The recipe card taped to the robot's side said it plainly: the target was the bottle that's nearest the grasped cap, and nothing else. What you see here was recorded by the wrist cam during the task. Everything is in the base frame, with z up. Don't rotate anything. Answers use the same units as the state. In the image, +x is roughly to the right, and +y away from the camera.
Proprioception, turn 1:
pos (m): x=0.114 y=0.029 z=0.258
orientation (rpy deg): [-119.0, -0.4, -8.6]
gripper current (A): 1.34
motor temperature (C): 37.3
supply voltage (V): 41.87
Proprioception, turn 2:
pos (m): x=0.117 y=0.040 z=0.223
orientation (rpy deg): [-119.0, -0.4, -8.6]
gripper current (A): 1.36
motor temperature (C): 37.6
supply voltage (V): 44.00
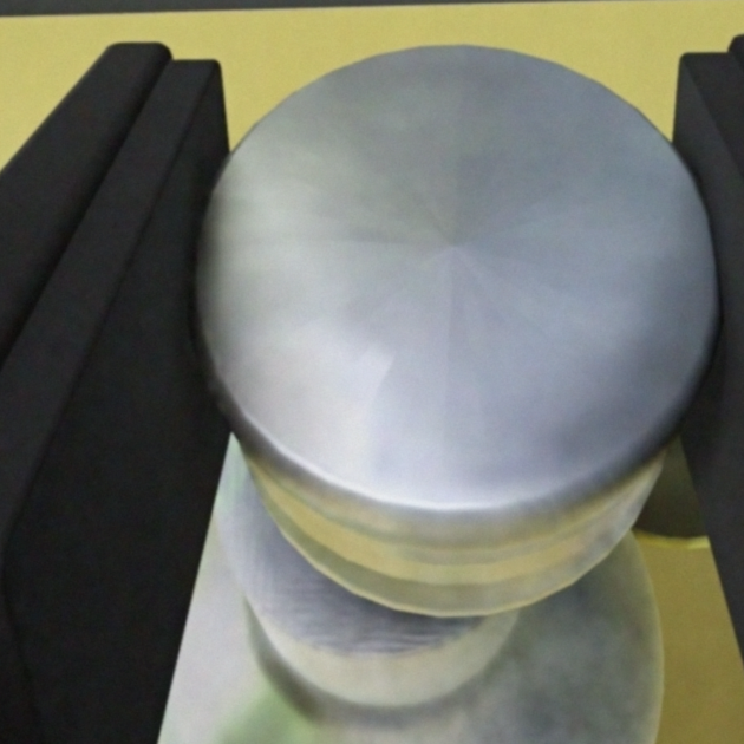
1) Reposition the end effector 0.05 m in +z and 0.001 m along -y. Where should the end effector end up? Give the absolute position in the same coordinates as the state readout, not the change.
x=0.117 y=0.039 z=0.273
